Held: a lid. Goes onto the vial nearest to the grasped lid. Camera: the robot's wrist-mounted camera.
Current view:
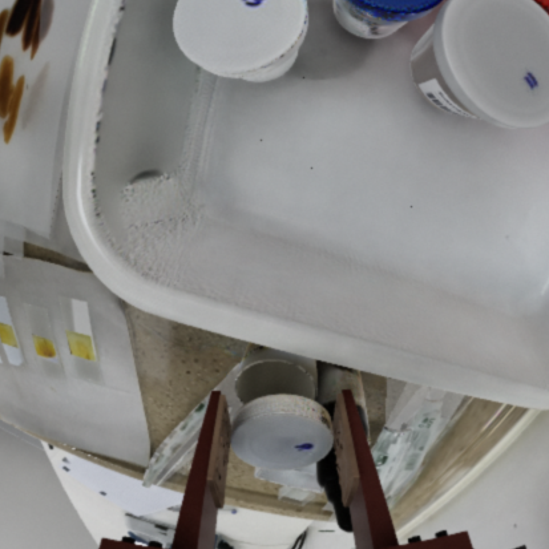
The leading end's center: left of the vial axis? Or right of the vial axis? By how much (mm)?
Right, 4.2 mm

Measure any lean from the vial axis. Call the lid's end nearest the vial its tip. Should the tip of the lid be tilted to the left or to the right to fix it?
The tip should be tilted to the right.

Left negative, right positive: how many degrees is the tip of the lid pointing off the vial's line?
-5°

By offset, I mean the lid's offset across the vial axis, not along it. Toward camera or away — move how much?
1.9 mm toward the camera.

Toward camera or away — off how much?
1.9 mm away from the camera.

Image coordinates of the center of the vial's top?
(275, 391)

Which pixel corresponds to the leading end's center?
(281, 427)

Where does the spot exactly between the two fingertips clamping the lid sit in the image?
(281, 412)

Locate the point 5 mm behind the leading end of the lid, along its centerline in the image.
(281, 436)

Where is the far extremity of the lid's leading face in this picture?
(278, 454)

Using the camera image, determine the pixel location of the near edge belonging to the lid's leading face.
(285, 393)

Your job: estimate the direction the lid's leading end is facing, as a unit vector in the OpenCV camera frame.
[-0.04, -0.56, 0.83]

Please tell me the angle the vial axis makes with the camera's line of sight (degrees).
45°

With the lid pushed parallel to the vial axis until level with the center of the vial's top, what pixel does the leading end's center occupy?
(284, 395)
